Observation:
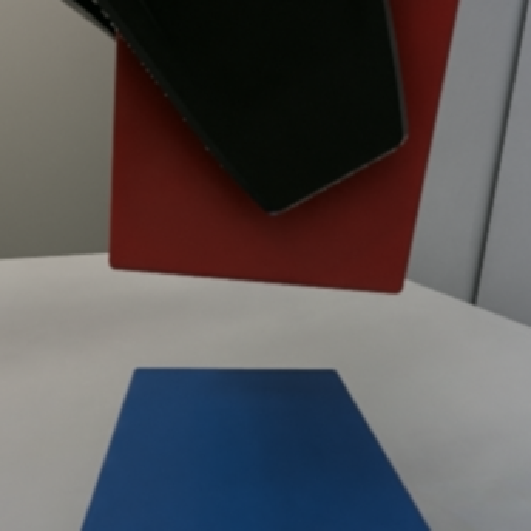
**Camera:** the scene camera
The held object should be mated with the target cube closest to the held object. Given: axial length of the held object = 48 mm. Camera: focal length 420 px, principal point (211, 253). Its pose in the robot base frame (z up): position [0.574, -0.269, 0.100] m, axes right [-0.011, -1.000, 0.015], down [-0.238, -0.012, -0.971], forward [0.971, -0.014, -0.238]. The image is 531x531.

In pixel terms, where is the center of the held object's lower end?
(245, 251)
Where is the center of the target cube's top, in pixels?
(244, 432)
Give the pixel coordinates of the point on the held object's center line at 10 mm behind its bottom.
(250, 203)
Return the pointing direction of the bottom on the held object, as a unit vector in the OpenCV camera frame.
[-0.09, 0.97, 0.22]
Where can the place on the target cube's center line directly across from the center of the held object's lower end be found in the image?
(250, 278)
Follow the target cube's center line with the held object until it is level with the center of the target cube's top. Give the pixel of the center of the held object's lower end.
(241, 377)
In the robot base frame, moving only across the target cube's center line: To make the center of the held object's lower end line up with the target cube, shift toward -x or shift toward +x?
-x
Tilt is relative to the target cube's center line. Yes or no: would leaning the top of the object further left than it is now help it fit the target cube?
yes
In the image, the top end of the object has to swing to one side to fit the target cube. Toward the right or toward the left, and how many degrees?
Toward the left, 4°
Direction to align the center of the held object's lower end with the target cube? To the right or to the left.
Right
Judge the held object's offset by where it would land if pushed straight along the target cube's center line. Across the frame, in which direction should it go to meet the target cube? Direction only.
right
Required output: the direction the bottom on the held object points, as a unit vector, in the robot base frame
[-0.02, 0.07, -1.00]
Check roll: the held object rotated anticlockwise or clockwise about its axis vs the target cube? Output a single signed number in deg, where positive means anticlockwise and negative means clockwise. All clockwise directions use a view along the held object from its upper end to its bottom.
-1
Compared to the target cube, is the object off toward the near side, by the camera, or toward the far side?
Toward the far side, 19 mm.
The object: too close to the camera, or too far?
Too far
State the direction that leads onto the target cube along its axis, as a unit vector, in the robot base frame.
[0.00, 0.00, -1.00]
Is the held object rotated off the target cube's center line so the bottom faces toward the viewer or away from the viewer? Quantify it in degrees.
Toward, 2 degrees
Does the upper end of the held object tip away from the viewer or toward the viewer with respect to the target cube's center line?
Away
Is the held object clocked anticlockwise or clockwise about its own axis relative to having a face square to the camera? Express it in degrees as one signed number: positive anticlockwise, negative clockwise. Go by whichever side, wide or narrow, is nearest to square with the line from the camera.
5
